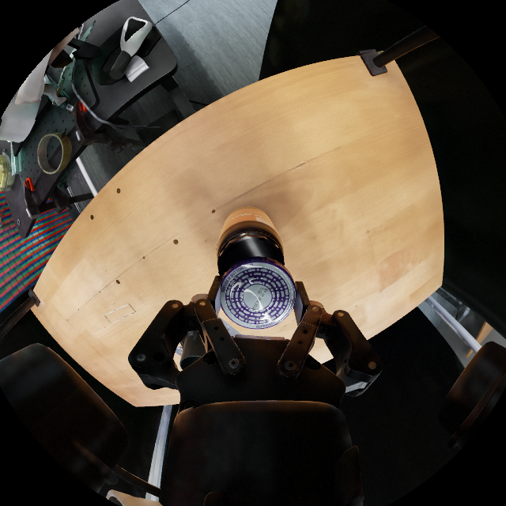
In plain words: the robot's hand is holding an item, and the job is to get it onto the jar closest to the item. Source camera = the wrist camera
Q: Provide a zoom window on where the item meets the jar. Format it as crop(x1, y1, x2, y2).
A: crop(160, 230, 310, 380)
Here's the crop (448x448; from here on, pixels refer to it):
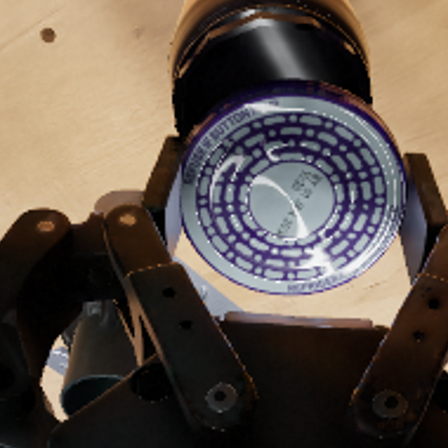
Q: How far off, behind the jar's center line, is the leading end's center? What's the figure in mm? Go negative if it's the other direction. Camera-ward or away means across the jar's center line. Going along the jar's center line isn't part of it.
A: 18.7
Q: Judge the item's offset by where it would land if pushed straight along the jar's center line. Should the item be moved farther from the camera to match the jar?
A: No
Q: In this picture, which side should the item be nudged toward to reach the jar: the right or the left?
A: It should be nudged toward the left.
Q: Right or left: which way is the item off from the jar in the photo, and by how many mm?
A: Right, 2.7 mm
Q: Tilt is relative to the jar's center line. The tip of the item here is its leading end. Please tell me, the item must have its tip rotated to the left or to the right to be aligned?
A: To the left.
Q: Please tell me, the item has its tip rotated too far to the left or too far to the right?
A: Too far to the right.
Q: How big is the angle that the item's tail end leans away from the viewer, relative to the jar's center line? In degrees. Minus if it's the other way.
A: -8.7
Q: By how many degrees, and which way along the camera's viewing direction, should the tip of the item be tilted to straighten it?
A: 8.7° toward the camera
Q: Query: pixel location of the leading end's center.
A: x=291, y=188
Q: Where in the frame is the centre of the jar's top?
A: x=273, y=114
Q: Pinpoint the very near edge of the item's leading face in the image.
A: x=279, y=78
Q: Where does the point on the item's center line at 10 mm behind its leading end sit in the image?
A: x=291, y=203
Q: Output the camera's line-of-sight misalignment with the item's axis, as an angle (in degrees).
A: 25.6°
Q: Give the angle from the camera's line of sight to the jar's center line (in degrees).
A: 26.9°
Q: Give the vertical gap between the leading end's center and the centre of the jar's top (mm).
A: 12.3 mm
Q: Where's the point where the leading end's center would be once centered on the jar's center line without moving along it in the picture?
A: x=275, y=134
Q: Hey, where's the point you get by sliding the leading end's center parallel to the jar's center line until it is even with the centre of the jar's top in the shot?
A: x=288, y=166
